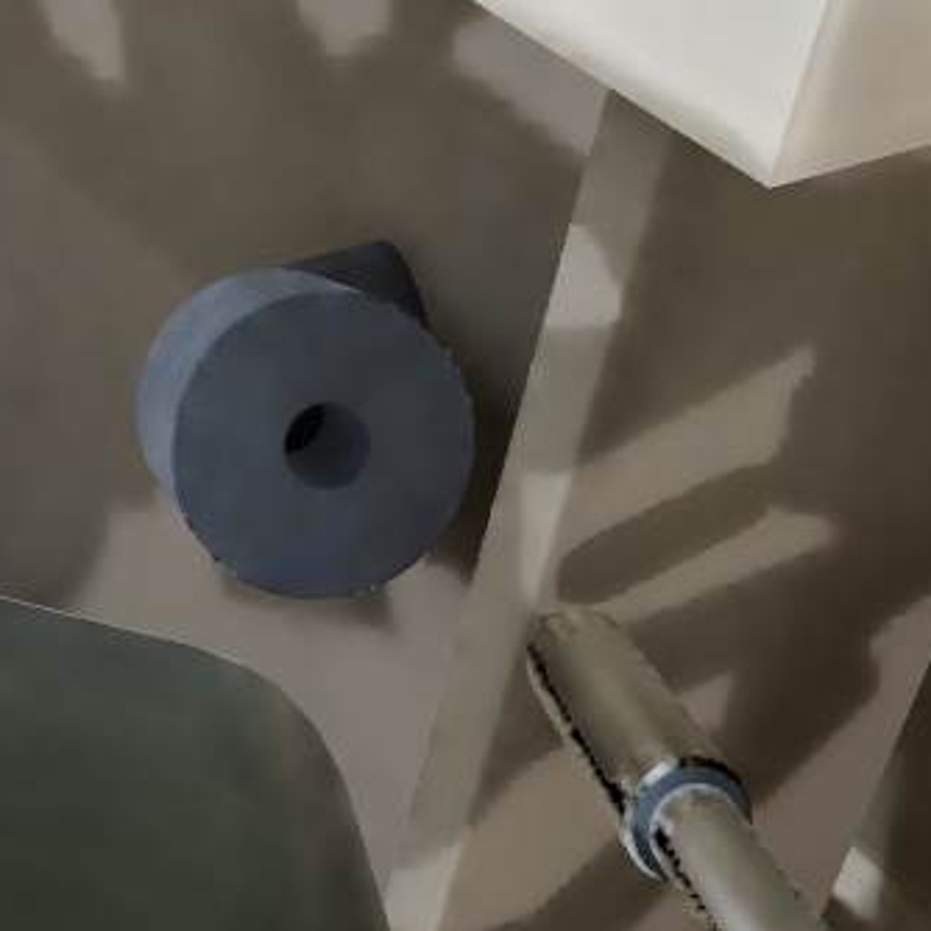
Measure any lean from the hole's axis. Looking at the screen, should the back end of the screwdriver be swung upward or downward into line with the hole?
upward

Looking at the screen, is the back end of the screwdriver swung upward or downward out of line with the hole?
downward

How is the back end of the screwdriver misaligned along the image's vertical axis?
Tilted down

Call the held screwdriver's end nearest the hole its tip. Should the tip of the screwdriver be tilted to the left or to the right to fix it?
The tip should be tilted to the left.

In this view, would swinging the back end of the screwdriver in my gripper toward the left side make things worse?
Yes
